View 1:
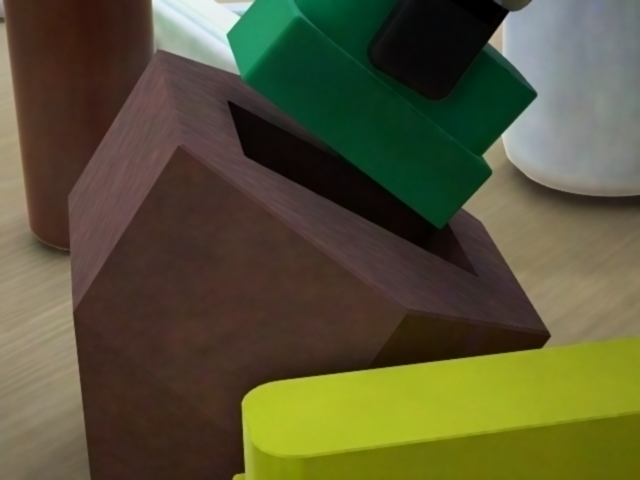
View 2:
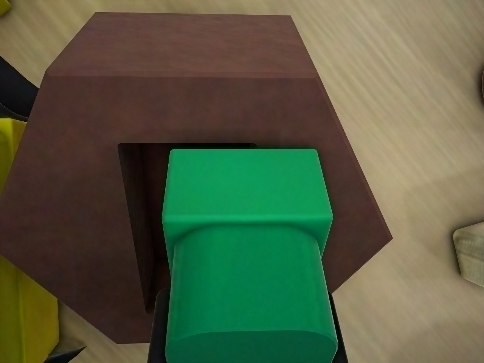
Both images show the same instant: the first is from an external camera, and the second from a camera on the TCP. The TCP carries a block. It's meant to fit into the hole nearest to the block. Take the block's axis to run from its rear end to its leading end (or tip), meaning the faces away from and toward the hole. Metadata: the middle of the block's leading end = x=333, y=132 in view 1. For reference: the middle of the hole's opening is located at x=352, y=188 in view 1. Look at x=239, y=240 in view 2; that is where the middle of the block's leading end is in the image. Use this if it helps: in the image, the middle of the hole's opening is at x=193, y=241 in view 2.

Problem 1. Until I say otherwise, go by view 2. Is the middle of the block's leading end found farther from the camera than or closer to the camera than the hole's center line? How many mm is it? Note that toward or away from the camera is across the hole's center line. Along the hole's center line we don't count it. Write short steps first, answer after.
View 2: leading end at x=239, y=240, hole at x=193, y=241
View 1: leading end at x=333, y=132, hole at x=352, y=188
Let g be the gap along the axis, d the offset away from view 2's camera, and s the offset to the right in view 2
s ≈ 12.6 mm
In view 2 it looks -1.1 mm out along the axis: 0.7 g + 0.71 d - 0.05 s = -1.1
In view 1 it looks -11.3 mm across the axis (right is positive): 0.92 d - 0.39 s = -11.3
Solving: g = 6.4 mm, d = -6.9 mm
So: 6.9 mm closer
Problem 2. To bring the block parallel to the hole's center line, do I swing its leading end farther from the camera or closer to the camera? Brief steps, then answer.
Leading end at x=239, y=240
30 mm back along its center line: x=244, y=354
If it were straight, that would be at x=245, y=343
The difference has a component of 12.1 px farther from the camera
At about 2.74 px/mm, that's 12.1 / 2.74 = 4.4 mm
Its rear end leans asin(4.4 / 30) = 8° that way, so its leading end points closer to the camera
So: Farther
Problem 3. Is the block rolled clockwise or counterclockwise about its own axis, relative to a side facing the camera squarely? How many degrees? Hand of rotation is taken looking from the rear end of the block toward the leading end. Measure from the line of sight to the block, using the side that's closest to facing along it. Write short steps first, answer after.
Across its leading end, its midline runs from x=180, y=240 to x=298, y=239
Square to the camera, that would run from x=180, y=242 to x=299, y=237
So it's rolled about 3° clockwise
So: 3° clockwise
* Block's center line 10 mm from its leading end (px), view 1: x=361, y=101
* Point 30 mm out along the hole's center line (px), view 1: x=423, y=83
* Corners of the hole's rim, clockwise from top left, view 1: x=226, y=99, x=443, y=215, x=479, y=278, x=244, y=156
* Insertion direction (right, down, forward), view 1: [-0.54, 0.79, 0.31]
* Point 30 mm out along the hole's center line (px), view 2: x=186, y=336
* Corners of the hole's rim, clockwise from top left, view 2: x=116, y=142, x=257, y=143, x=247, y=312, x=146, y=313
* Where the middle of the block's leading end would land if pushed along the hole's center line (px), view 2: x=238, y=223
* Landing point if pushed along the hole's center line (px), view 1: x=319, y=153
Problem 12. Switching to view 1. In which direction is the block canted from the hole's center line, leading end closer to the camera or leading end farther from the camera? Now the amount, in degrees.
3° closer
